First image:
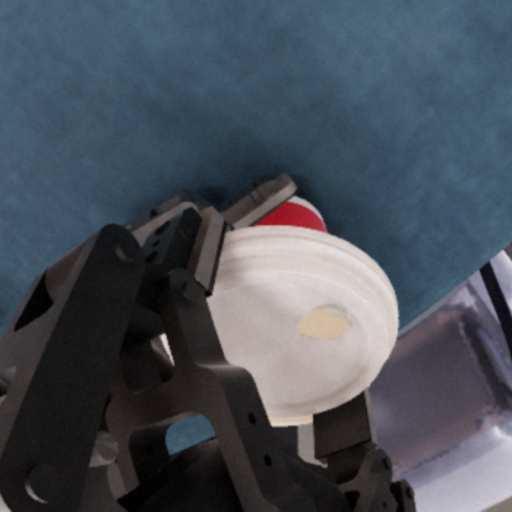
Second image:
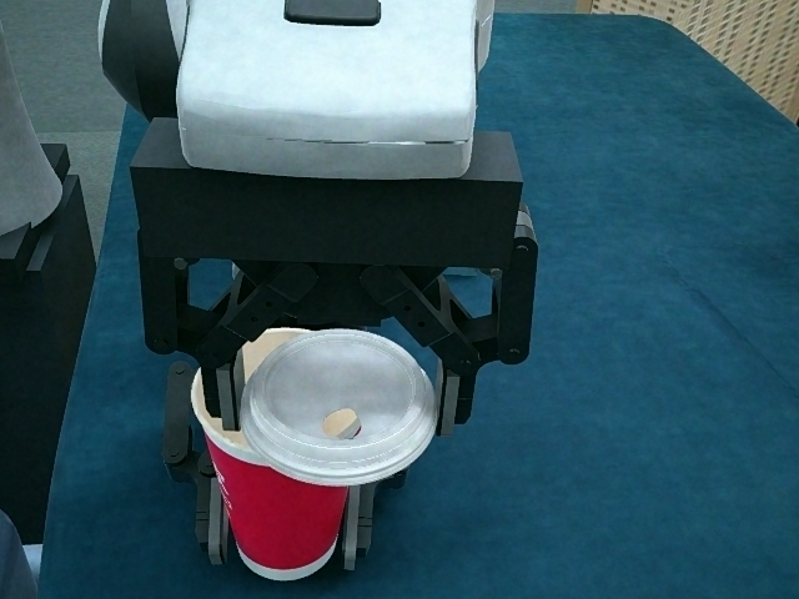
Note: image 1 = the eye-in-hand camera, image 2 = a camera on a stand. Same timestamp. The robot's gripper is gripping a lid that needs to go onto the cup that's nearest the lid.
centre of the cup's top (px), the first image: (277, 373)
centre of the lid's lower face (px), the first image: (277, 327)
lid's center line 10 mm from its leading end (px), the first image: (276, 348)
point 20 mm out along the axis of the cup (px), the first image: (275, 413)
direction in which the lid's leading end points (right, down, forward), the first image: [0.03, -0.38, 0.92]
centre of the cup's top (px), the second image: (283, 384)
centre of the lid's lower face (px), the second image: (339, 408)
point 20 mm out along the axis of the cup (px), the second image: (282, 351)
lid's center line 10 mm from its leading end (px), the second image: (339, 391)
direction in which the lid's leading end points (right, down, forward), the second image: [-0.05, 0.79, 0.61]
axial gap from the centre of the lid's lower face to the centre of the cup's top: 5.3 mm
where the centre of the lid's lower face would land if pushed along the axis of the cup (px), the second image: (339, 417)
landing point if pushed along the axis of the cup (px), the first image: (278, 316)
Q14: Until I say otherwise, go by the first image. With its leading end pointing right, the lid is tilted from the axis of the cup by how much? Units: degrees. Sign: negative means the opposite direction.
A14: 0
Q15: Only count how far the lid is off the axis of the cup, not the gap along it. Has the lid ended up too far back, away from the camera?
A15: No
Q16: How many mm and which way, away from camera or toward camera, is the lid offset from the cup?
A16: 31.2 mm toward the camera.
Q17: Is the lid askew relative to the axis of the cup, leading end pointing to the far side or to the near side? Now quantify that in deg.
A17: 1 degree to the near side
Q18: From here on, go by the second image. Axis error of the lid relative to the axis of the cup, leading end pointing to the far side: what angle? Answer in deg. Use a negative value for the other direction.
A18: -1
